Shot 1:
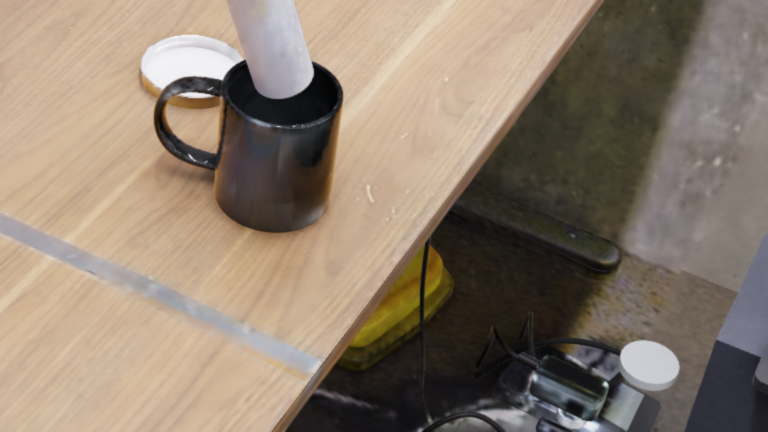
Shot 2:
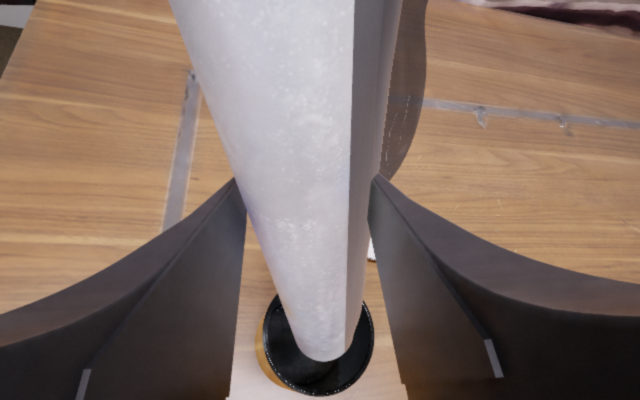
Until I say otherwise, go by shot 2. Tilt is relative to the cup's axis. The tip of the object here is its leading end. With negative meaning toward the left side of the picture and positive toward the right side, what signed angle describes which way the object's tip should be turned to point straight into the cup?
-15°

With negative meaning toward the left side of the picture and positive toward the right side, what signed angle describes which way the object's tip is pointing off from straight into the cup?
+15°

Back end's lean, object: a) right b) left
b

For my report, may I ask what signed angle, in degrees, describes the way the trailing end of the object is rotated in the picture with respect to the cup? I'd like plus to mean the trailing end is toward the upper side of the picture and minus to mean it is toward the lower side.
+11°
